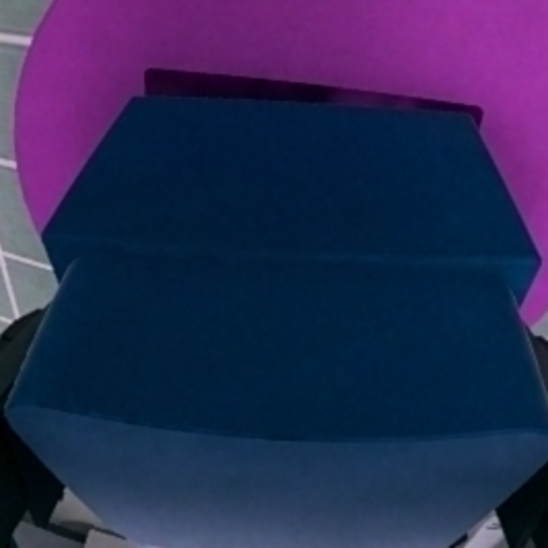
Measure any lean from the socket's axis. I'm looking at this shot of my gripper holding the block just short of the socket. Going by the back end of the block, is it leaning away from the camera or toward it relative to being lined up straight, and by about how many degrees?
Away from the camera, 4°

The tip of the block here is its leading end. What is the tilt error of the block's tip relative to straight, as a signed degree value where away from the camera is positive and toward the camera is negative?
-4°

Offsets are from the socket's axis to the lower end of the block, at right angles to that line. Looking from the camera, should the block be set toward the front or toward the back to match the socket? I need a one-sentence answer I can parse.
It should be set toward the back.

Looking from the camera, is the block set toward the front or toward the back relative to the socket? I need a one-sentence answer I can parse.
It is set toward the front.

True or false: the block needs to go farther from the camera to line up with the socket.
True

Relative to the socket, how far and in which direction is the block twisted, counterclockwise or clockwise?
It's twisted 2° counterclockwise.

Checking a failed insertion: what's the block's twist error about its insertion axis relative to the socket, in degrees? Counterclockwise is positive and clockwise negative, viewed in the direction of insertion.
2°

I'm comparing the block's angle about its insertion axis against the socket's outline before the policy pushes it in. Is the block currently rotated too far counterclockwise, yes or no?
Yes.

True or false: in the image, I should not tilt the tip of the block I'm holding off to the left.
True
